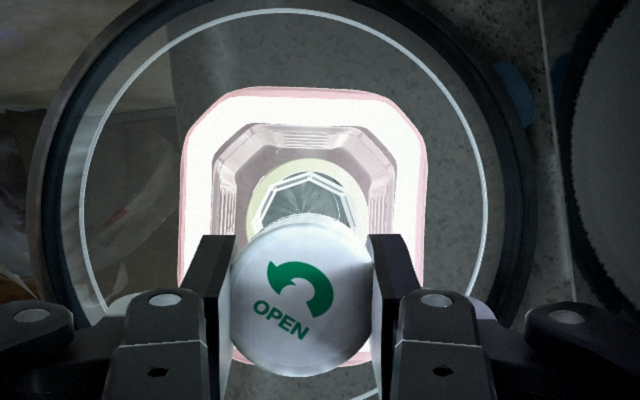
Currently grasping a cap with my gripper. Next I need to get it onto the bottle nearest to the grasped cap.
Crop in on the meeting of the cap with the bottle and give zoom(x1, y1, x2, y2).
zoom(90, 10, 480, 400)
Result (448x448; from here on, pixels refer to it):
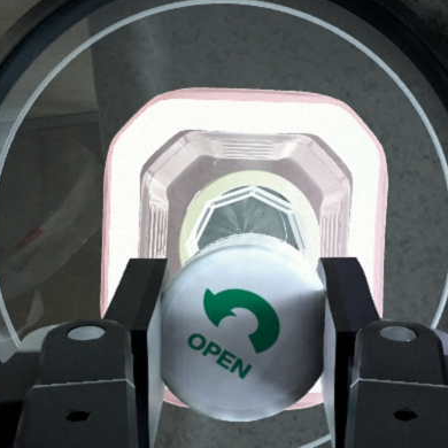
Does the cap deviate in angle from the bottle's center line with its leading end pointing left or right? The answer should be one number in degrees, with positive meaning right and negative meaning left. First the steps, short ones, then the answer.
Leading end at [246, 315]
20 mm back along its center line: [246, 332]
If it were straight, that would be at [247, 328]
The difference has a component of 1.4 px left
At about 5.9 px/mm, that's 1.4 / 5.9 = 0.2 mm
Its back end leans asin(0.2 / 20) = 1° that way, so its leading end points right
Answer: 1
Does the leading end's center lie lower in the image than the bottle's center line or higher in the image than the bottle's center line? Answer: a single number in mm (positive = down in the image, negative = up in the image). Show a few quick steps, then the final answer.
Leading end at [246, 315], bottle at [248, 248]
Gap along the axis ≈ 5.9 mm
Pushed straight on, it lands at [246, 312]
Its miss has a component of 63.8 px down in the image
Scale that way ≈ 5.01 px/mm
Offset = 63.8 / 5.01 = 12.7 mm
Answer: 12.7
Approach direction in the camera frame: [-0.03, 0.01, 1.00]
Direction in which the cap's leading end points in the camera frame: [-0.02, -0.03, 1.00]
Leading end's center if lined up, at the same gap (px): [249, 249]
